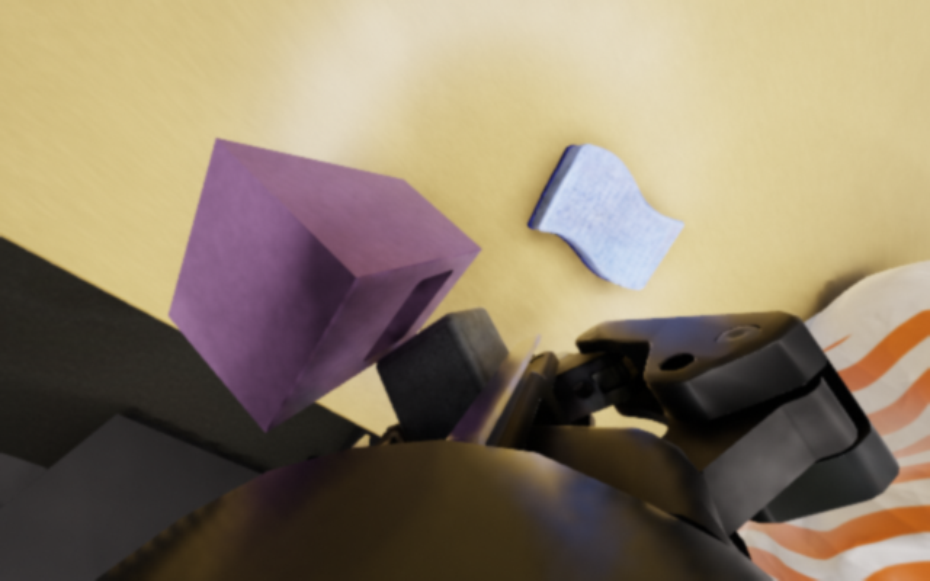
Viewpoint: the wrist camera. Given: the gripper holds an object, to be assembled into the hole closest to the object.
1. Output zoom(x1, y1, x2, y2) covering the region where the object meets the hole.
zoom(300, 220, 520, 440)
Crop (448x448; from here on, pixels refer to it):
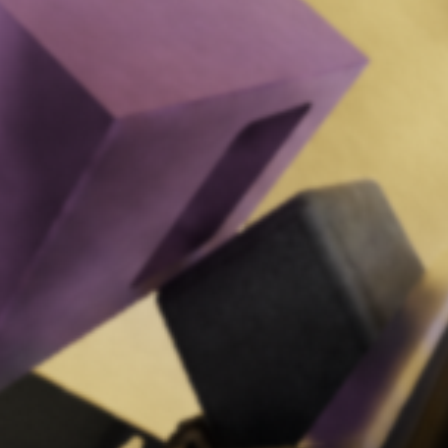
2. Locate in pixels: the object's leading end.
(262, 228)
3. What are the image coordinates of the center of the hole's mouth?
(223, 193)
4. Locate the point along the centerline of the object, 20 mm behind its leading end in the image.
(302, 310)
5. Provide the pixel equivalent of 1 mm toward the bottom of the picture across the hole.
4.5
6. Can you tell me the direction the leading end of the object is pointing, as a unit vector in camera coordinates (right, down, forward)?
[-0.46, -0.86, 0.21]
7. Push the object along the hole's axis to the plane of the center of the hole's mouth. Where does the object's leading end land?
(224, 191)
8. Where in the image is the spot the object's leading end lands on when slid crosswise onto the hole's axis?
(261, 230)
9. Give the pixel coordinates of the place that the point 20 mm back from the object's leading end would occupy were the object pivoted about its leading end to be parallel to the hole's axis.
(326, 292)
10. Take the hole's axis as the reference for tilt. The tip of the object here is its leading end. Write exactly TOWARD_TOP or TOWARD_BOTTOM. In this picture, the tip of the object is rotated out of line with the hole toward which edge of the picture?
TOWARD_TOP
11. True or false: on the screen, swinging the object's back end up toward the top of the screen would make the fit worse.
False
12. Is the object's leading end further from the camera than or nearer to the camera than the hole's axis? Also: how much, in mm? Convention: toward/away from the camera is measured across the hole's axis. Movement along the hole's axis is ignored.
Unclear from this view: probably between 9.0 mm nearer and 3.0 mm further. A closer look or another angle would help.
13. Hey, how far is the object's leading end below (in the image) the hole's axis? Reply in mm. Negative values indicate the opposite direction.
-0.5
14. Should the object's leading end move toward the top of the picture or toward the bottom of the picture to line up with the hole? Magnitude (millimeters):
down, 0.5 mm
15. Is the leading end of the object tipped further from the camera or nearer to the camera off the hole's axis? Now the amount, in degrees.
0°
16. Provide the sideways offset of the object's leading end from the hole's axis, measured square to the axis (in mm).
0.6 mm
